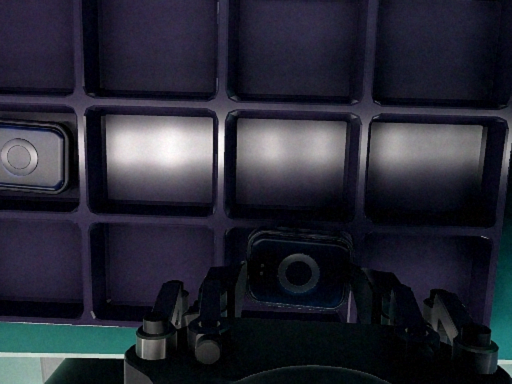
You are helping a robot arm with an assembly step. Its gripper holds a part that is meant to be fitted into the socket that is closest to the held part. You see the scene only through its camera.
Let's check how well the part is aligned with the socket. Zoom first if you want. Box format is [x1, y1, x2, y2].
[120, 74, 430, 384]
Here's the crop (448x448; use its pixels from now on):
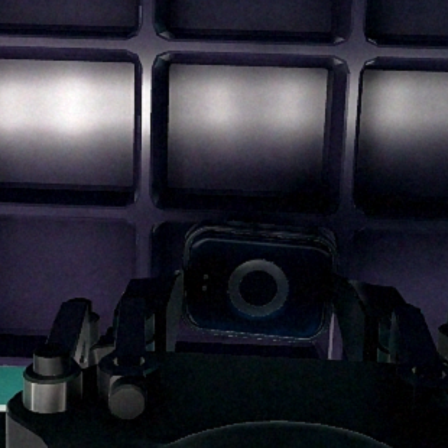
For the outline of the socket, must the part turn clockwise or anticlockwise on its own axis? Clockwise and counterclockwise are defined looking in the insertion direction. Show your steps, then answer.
Across its leading end, its midline runs from [182, 269] to [331, 283]
Matched to the socket, that would run from [182, 273] to [332, 279]
So it's rolled about 3° clockwise
=> Anticlockwise
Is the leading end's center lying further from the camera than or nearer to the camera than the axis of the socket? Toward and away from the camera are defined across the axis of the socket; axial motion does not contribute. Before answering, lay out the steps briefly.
Leading end at [257, 276], socket at [240, 297]
Gap along the axis ≈ 15.0 mm
Pushed straight in, it lands at [254, 262]
Its miss has a component of 33.4 px nearer to the camera
Scale that way ≈ 2.61 px/mm
Offset = 33.4 / 2.61 = 12.8 mm
=> Nearer
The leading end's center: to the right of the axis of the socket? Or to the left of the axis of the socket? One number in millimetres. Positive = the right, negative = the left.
6.5
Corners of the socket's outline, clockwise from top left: [150, 220], [338, 227], [328, 373], [147, 365]
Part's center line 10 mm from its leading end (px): [258, 287]
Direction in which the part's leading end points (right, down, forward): [0.05, -0.22, 0.97]
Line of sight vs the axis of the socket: 21 degrees
